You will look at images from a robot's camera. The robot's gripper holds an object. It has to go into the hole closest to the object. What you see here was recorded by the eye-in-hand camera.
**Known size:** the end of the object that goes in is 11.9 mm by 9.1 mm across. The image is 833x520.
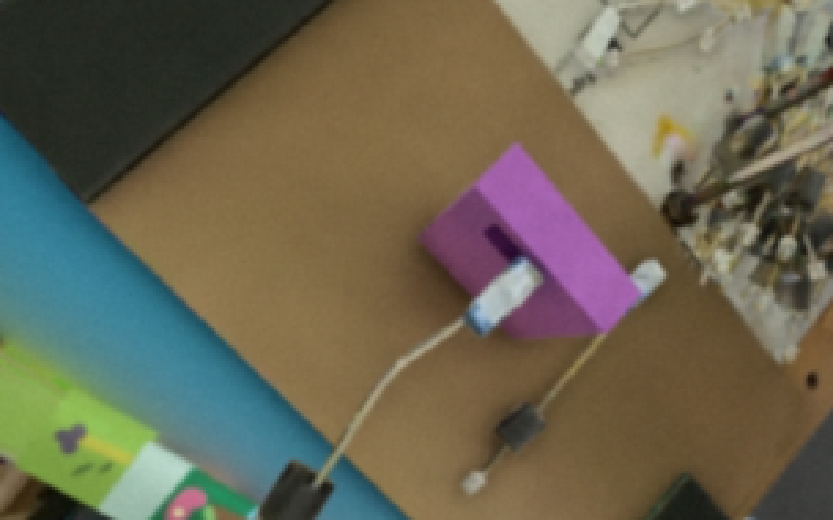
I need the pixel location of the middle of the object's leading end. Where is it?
[528, 269]

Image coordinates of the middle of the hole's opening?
[505, 246]

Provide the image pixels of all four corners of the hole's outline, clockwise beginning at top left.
[481, 232], [496, 222], [531, 262], [514, 268]

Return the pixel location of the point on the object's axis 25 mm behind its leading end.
[481, 321]

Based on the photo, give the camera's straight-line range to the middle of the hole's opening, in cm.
20.1 cm

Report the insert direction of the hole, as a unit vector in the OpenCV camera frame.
[0.66, -0.73, 0.15]

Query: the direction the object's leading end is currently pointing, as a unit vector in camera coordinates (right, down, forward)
[0.66, -0.74, 0.16]

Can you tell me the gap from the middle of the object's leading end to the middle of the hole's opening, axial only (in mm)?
2.0

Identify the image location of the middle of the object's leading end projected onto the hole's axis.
[501, 250]

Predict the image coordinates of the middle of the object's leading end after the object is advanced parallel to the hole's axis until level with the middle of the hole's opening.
[532, 264]

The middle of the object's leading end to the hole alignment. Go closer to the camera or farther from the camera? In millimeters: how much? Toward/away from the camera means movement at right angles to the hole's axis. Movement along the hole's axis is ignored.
Can't tell exactly from this view: probably between 1.0 mm farther and 11.0 mm farther. A closer look or another angle would help.

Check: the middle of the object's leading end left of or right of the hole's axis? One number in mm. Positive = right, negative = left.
11.1

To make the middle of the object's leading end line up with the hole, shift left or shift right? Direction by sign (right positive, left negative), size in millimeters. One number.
-11.1

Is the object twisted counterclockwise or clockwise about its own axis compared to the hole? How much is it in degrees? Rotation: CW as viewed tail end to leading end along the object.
Can't tell exactly from this view: somewhere between 8 degrees clockwise and 29 degrees counterclockwise. A closer look or another angle would help.

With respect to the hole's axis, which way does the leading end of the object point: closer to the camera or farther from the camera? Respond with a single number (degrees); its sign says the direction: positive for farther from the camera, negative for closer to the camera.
1

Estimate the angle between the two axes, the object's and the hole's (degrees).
1
